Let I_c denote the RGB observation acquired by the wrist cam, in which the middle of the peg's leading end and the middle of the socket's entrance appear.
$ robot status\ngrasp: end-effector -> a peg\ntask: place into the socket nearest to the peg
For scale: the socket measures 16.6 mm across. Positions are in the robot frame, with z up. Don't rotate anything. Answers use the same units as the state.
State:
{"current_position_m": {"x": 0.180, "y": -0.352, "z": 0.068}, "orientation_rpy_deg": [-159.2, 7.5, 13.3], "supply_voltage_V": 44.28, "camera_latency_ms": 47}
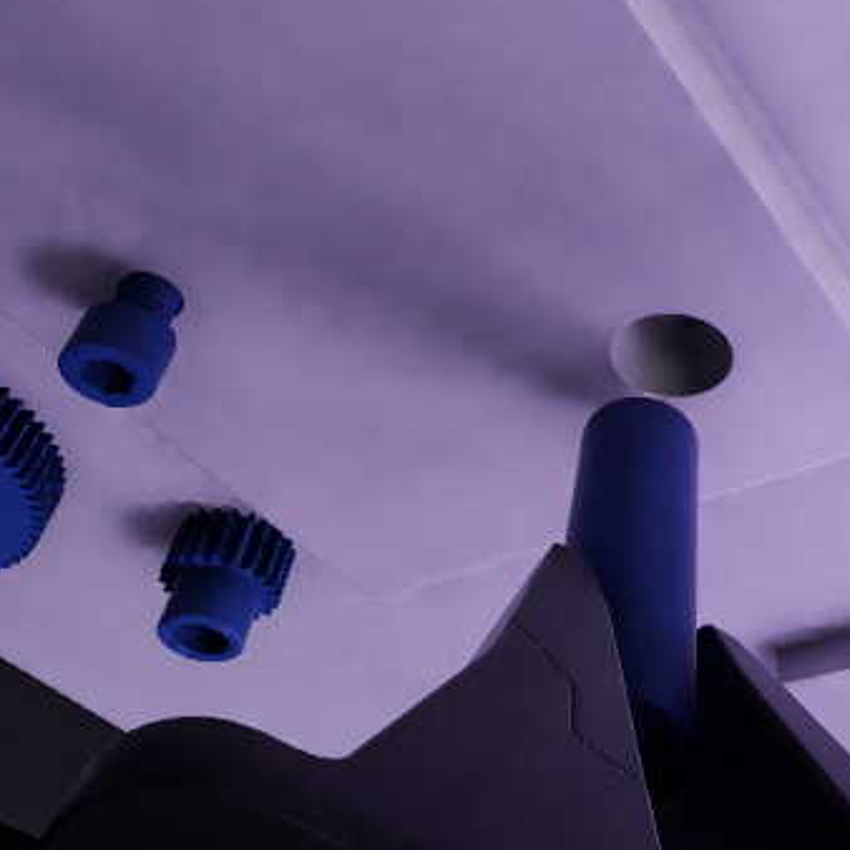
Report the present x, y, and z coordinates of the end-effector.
{"x": 0.180, "y": -0.352, "z": 0.068}

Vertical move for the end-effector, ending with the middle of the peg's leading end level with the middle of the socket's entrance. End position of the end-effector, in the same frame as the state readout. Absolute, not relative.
{"x": 0.180, "y": -0.352, "z": 0.058}
